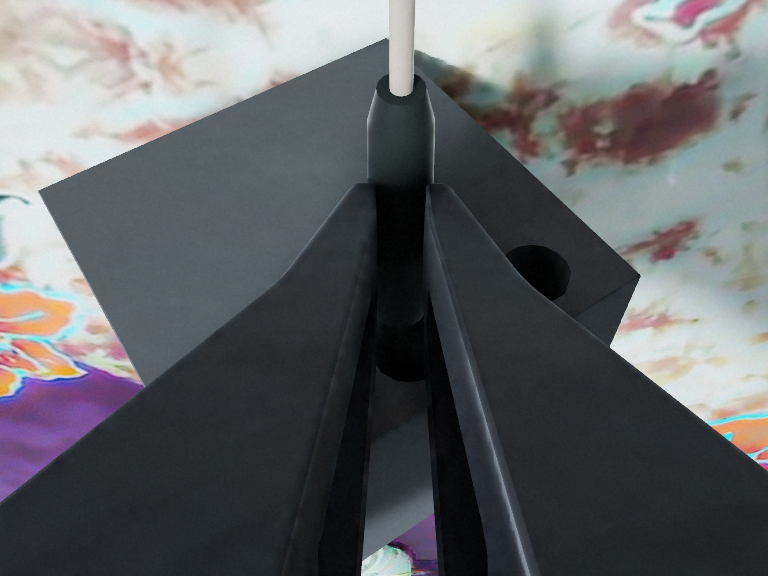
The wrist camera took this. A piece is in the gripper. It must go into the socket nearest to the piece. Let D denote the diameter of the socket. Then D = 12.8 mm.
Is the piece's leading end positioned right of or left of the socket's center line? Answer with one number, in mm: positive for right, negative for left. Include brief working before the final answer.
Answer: Leading end at [399, 309], socket at [408, 348]
Gap along the axis ≈ 2.2 mm
Pushed straight in, it lands at [399, 316]
Its miss has a component of 9.8 px left
Scale that way ≈ 5.85 px/mm
Offset = 9.8 / 5.85 = 1.7 mm
So: -1.7
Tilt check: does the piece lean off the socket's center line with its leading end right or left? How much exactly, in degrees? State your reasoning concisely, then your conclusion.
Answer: Leading end at [399, 309]
50 mm back along its center line: [401, 81]
If it were straight, that would be at [397, 76]
The difference has a component of 3.4 px right
At about 8.54 px/mm, that's 3.4 / 8.54 = 0.4 mm
Its rear end leans asin(0.4 / 50) = 0° that way
So: 0°
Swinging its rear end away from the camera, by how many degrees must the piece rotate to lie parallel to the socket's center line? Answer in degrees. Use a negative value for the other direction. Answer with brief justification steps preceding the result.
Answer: If it were straight, the piece would be seen about 33° from end-on
It's seen about 32° from end-on
Its rear end leans 33 - 32 = 1° closer to the camera, so its leading end points farther from the camera
So: +1
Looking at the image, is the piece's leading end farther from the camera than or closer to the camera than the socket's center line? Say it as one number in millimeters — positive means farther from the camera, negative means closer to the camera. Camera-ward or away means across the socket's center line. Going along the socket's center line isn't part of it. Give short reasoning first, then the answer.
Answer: Leading end at [399, 309], socket at [408, 348]
Gap along the axis ≈ 2.2 mm
Pushed straight in, it lands at [399, 316]
Its miss has a component of 31.2 px farther from the camera
Scale that way ≈ 4.99 px/mm
Offset = 31.2 / 4.99 = 6.3 mm
So: +6.3
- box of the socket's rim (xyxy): [370, 315, 447, 382]
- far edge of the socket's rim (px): [408, 315]
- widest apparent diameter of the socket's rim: 77 px
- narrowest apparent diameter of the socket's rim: 66 px
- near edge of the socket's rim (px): [408, 382]
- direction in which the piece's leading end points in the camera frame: [0.01, 0.56, 0.83]
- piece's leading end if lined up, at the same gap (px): [408, 341]
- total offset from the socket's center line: 6.5 mm
